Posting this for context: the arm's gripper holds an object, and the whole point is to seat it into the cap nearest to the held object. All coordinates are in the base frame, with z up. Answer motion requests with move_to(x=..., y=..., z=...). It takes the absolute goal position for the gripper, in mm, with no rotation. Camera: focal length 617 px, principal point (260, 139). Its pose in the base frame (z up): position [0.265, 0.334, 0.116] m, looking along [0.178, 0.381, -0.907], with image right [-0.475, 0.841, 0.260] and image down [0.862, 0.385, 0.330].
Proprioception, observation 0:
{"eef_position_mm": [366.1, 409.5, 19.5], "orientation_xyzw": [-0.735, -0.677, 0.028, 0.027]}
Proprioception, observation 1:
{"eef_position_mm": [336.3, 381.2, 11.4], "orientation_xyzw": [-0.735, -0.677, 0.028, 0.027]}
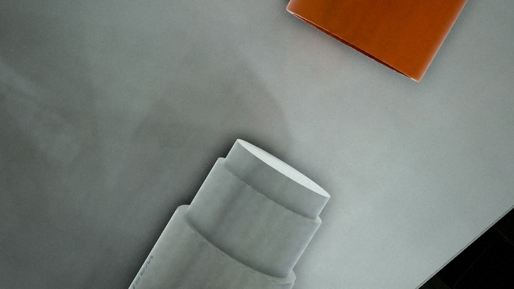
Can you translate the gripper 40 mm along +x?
move_to(x=376.3, y=381.2, z=11.4)
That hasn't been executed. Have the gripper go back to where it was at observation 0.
move_to(x=366.1, y=409.5, z=19.5)
